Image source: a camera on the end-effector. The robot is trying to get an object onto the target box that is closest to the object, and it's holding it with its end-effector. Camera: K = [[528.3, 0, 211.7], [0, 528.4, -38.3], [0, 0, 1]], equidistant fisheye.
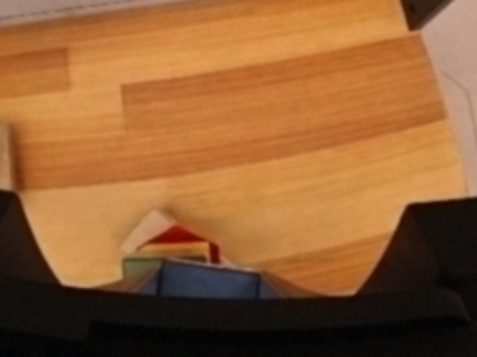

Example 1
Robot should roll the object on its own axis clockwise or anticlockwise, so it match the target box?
anticlockwise
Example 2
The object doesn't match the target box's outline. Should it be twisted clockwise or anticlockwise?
anticlockwise
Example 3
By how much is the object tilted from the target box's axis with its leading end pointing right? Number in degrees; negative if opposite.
0
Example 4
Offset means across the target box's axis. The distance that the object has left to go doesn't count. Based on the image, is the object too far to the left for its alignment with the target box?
No
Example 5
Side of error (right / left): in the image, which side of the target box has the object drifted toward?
Right
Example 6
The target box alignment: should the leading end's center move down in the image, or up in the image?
up
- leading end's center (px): [204, 307]
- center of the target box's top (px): [165, 297]
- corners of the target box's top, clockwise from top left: [121, 258], [206, 256], [211, 333], [126, 335]
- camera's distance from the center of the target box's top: 19.1 cm
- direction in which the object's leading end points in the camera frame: [-0.01, 0.52, 0.86]
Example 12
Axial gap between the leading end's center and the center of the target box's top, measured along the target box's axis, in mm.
Hard to tell when looking along the axis: probably 0 to 17 mm. A look from the side would settle it.
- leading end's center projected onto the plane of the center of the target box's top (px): [204, 303]
